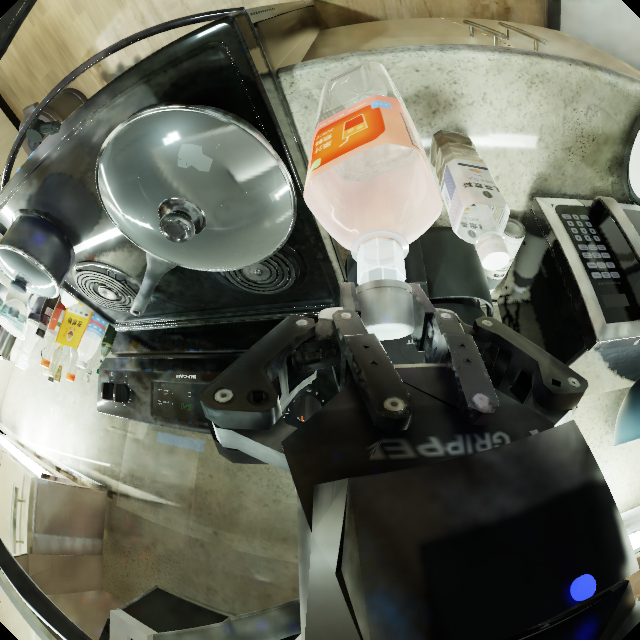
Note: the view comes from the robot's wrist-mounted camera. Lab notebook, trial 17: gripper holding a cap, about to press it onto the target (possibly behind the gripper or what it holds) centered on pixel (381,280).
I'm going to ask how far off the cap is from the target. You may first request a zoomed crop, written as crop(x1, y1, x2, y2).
crop(330, 260, 430, 360)
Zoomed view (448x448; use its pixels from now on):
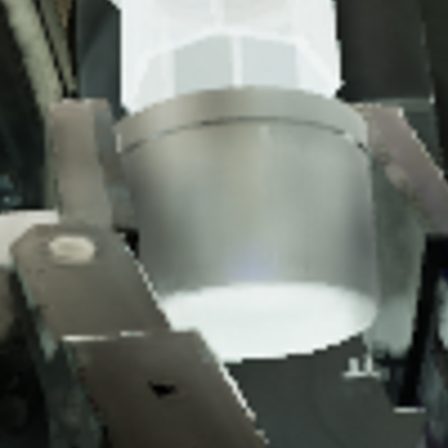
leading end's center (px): (234, 140)
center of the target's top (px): (229, 94)
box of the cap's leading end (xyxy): [103, 79, 365, 191]
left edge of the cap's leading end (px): (102, 150)
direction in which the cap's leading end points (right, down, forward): [0.00, -0.94, 0.34]
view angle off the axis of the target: 54 degrees
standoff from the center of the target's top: 0.48 cm
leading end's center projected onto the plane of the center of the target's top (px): (232, 107)

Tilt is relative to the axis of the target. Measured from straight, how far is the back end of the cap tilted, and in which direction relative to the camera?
10°, away from the camera

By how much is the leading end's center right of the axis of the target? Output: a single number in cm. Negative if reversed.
0.03

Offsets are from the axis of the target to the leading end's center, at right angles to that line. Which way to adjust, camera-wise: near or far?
Near.
